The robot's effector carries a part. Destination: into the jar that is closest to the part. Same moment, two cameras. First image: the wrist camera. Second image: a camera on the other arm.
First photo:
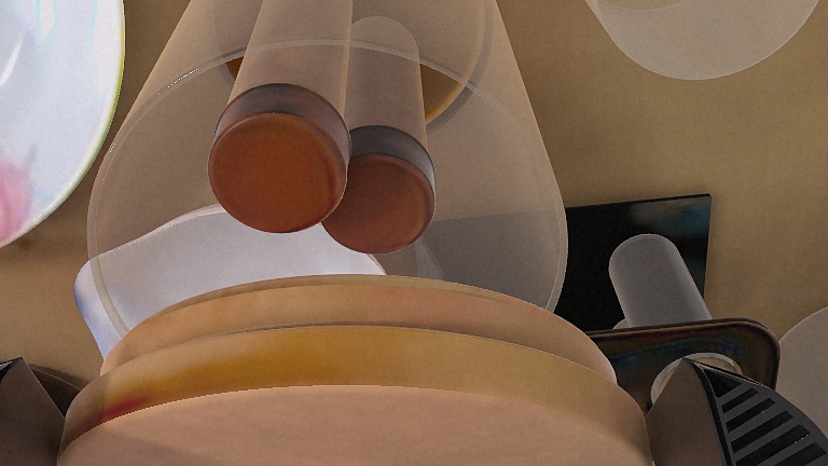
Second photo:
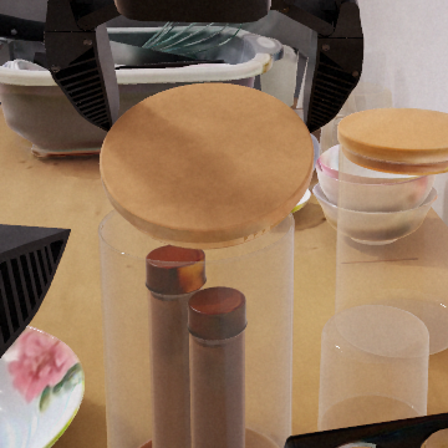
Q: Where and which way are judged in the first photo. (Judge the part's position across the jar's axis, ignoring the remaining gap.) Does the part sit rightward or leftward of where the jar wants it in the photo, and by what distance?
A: Rightward, 7.4 mm
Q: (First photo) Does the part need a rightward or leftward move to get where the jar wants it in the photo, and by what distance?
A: Leftward, 7.4 mm
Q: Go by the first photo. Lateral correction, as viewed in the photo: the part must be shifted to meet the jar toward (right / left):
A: Left
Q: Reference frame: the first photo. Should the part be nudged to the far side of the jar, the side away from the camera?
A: No
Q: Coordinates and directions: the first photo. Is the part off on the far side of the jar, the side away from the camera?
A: Yes
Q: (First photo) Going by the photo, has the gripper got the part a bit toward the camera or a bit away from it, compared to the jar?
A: A bit away from the camera, 9.2 mm.
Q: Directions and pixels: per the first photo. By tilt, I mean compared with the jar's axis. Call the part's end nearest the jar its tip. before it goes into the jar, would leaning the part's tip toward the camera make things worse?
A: yes
